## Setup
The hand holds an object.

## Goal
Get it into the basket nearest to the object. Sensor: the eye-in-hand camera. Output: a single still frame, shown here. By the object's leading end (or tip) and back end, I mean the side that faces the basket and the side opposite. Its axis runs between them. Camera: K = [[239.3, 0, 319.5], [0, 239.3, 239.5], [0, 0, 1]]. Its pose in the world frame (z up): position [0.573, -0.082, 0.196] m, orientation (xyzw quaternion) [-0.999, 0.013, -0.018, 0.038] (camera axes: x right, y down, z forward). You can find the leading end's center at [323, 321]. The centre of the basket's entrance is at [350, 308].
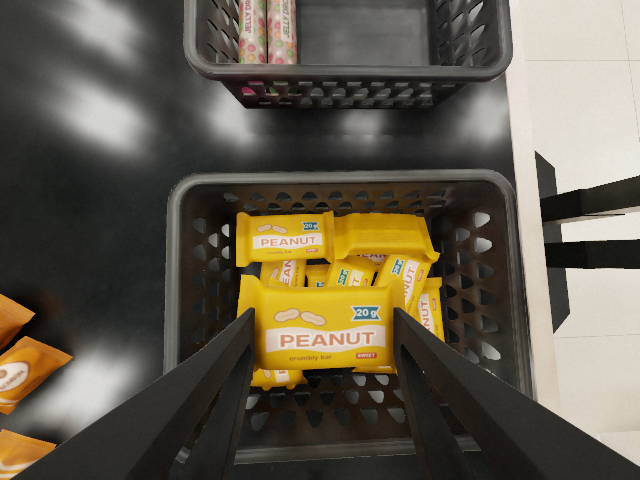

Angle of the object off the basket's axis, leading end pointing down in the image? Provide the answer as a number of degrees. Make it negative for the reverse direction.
-7
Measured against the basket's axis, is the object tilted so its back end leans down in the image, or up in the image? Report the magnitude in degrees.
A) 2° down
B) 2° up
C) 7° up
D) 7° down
D
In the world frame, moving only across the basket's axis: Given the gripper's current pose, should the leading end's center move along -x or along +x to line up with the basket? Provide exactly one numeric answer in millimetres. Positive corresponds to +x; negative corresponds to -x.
15.4
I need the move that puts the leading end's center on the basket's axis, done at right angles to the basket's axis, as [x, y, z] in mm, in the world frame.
[15.4, 1.2, 0.0]
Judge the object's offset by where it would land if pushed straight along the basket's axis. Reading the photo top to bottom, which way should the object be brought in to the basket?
Toward the top
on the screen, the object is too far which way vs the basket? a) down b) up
a
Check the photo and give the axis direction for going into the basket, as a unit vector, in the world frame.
[0.00, 0.00, -1.00]
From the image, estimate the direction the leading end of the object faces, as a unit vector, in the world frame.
[-0.01, 0.12, -0.99]
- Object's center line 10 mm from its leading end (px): [325, 330]
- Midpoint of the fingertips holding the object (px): [324, 317]
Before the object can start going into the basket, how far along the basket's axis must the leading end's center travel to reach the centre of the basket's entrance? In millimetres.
Unclear from nearly end-on: probably 9 to 24 mm. A side view would settle it.
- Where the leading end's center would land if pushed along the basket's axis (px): [321, 311]
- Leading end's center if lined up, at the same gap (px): [356, 317]
